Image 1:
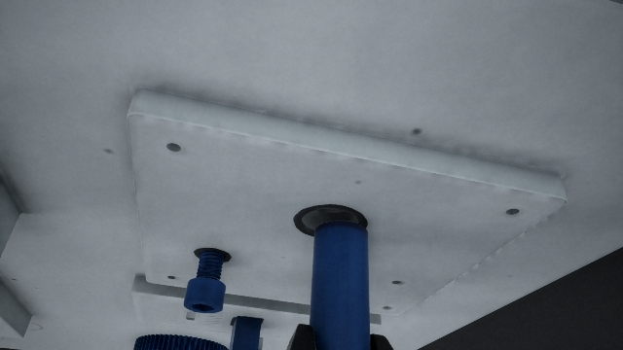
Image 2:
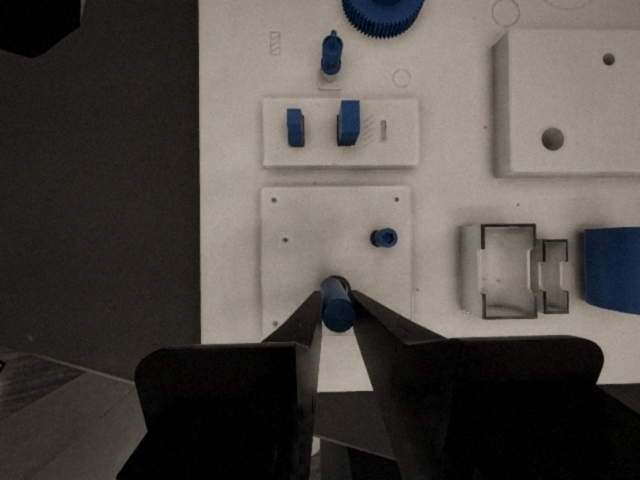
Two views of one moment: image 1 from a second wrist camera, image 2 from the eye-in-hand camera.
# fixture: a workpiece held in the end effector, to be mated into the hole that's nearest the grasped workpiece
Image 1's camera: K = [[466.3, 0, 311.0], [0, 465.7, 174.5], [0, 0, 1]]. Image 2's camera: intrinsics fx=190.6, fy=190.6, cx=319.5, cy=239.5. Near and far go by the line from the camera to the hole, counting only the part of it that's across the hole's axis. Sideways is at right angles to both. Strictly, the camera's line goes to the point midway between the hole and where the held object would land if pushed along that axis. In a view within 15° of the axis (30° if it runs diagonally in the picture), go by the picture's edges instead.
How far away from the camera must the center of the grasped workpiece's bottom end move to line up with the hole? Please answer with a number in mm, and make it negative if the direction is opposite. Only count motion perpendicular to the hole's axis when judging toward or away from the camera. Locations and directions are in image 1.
-3

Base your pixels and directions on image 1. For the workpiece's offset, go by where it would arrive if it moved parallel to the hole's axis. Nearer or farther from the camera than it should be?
farther

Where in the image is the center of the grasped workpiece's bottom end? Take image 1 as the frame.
(341, 232)

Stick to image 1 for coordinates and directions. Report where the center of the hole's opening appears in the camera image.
(330, 223)

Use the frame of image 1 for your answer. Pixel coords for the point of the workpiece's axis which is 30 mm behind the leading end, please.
(339, 333)

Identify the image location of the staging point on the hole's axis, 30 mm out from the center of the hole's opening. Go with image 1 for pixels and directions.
(326, 325)

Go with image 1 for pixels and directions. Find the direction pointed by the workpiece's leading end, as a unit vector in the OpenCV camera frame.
[0.05, -0.83, 0.56]

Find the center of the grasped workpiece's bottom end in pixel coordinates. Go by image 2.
(330, 288)

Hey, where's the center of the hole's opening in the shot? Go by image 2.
(336, 290)

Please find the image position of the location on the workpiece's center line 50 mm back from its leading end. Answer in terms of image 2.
(339, 315)

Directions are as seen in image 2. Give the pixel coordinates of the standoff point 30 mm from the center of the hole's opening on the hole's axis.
(342, 304)

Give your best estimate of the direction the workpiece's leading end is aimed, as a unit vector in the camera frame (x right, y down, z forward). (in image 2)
[-0.02, 0.00, 1.00]

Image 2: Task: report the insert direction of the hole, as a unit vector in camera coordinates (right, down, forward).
[-0.02, 0.01, 1.00]

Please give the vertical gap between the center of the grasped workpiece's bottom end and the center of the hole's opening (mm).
1 mm

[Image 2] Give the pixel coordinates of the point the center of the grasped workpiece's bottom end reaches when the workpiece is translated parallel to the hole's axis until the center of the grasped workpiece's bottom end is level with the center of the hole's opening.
(330, 287)

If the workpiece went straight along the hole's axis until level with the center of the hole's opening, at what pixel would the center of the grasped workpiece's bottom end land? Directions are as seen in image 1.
(341, 228)
